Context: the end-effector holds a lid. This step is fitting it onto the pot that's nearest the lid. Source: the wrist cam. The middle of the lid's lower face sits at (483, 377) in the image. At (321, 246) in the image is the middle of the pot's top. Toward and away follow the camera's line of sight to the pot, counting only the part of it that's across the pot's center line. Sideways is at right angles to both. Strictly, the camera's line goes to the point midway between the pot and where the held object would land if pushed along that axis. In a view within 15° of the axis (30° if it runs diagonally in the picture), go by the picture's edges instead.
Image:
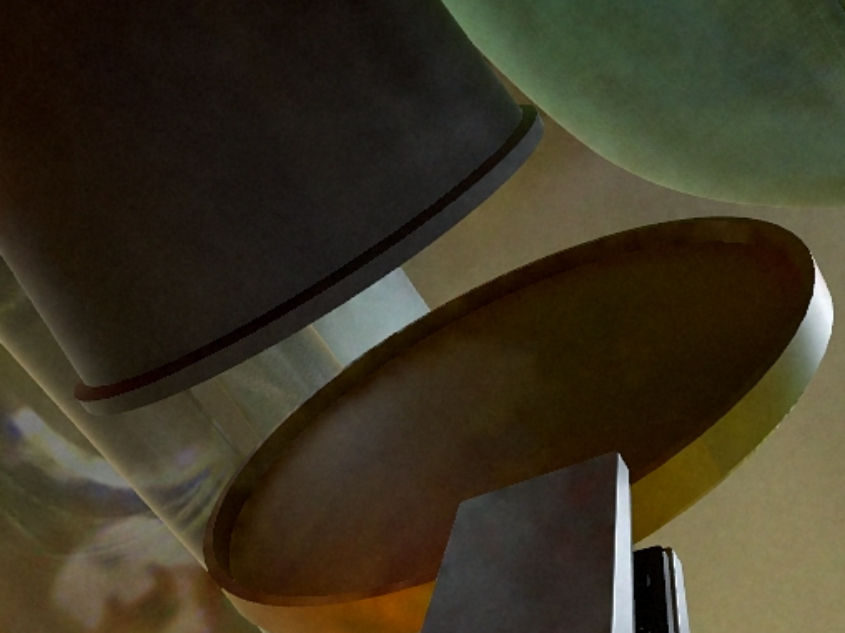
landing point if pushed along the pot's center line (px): (380, 218)
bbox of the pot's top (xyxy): [87, 119, 544, 415]
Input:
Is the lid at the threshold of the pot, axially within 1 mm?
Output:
no
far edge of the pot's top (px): (309, 214)
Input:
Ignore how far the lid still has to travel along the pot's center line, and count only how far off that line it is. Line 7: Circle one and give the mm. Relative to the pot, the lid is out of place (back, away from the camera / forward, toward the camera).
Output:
Forward, toward the camera, 9 mm
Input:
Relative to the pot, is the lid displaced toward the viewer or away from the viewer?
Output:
Toward the viewer
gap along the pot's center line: 40 mm
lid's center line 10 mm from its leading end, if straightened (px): (506, 412)
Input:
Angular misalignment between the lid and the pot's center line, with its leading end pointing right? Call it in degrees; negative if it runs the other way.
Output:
1
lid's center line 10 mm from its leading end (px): (505, 413)
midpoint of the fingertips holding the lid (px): (571, 538)
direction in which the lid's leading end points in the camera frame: [-0.45, -0.80, -0.38]
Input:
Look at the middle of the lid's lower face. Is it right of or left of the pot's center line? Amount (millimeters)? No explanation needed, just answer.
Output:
13 mm right
